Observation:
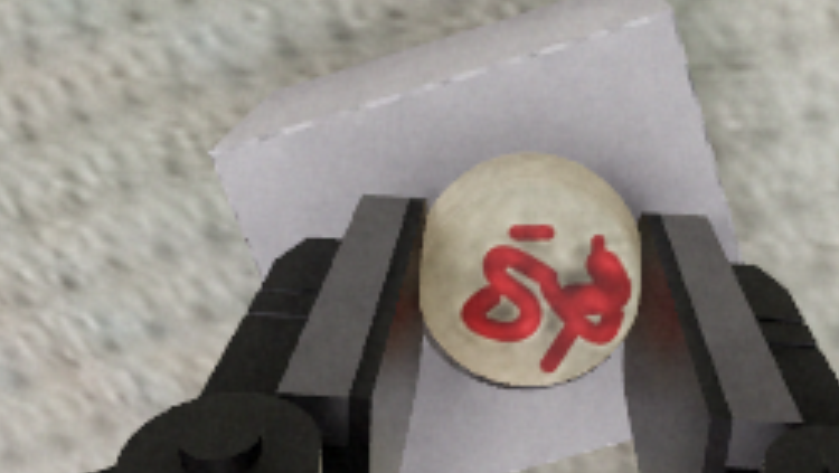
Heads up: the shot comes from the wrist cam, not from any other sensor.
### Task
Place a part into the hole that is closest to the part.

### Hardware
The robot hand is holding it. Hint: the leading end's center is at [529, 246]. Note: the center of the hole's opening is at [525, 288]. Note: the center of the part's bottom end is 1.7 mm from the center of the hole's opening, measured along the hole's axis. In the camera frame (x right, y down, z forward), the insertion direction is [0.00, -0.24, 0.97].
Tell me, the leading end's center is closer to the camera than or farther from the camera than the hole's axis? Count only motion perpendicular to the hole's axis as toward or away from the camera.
Closer
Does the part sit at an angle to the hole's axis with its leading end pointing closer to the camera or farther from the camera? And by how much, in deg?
0°
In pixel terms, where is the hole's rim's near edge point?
[524, 179]
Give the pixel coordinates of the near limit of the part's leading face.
[528, 148]
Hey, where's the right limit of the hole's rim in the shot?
[640, 287]
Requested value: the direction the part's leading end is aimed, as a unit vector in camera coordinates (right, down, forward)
[0.00, -0.24, 0.97]
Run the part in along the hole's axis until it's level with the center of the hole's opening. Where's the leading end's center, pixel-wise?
[529, 240]
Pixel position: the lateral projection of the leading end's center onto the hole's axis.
[525, 294]
